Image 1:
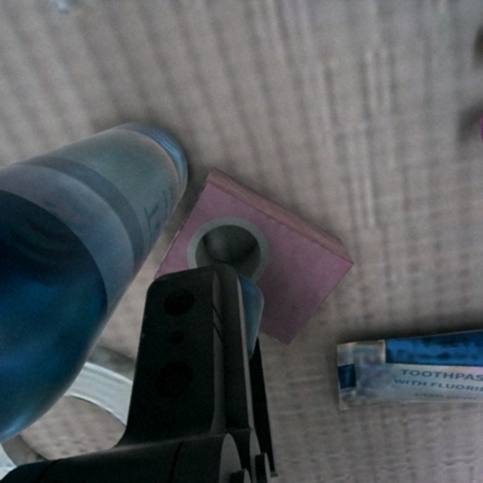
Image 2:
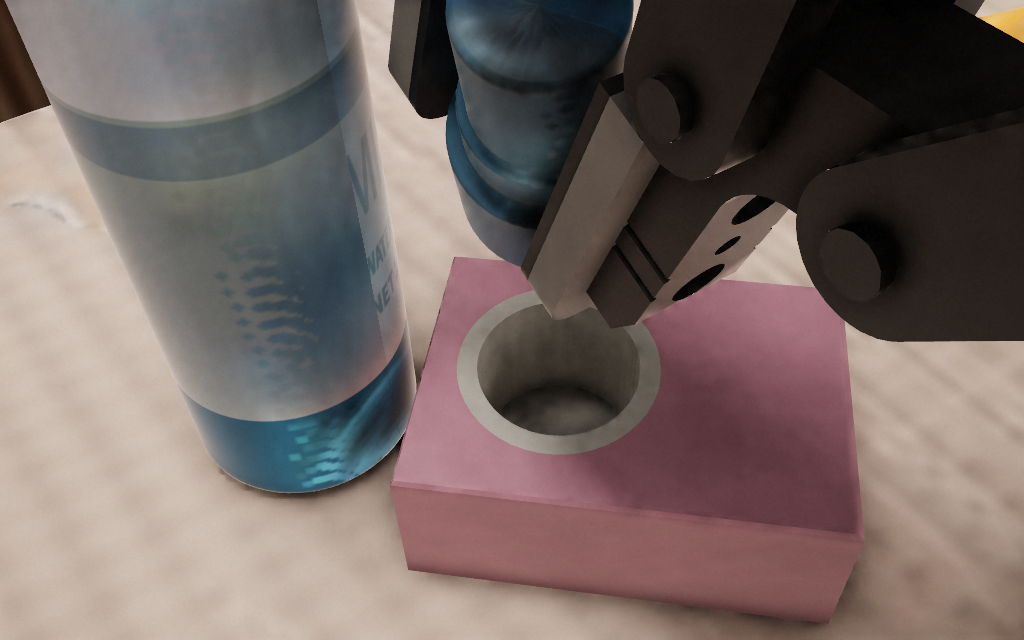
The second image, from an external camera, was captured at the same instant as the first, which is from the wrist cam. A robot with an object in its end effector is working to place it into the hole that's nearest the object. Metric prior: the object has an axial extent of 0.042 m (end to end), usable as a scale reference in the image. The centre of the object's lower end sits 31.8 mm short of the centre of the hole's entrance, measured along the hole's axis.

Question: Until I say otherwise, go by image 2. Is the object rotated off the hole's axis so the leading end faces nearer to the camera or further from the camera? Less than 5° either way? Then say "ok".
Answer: further
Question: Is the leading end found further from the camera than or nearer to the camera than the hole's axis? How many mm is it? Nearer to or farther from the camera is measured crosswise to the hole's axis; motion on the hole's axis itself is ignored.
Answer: further, 4.0 mm
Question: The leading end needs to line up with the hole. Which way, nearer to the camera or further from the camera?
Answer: nearer
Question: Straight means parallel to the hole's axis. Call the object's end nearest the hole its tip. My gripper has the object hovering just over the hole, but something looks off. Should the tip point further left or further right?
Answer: Further left.
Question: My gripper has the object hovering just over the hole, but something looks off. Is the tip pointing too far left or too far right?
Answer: Too far right.
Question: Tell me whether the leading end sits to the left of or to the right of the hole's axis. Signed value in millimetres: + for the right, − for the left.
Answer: -0.9
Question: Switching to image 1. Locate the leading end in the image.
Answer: [223, 293]
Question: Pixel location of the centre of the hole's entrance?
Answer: [227, 256]
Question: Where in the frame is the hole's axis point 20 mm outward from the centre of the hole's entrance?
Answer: [224, 284]
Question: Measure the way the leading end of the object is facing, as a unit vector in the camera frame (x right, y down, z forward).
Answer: [0.22, -0.72, 0.66]
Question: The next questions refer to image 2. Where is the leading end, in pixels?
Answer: [552, 183]
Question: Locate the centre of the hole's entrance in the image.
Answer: [558, 364]
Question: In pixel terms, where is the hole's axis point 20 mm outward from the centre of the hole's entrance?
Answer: [559, 269]
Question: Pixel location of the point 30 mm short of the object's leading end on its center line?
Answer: [542, 58]
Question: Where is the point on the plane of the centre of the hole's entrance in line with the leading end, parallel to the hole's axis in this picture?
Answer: [552, 345]
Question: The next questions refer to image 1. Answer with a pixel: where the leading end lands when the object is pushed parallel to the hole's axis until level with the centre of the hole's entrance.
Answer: [229, 247]
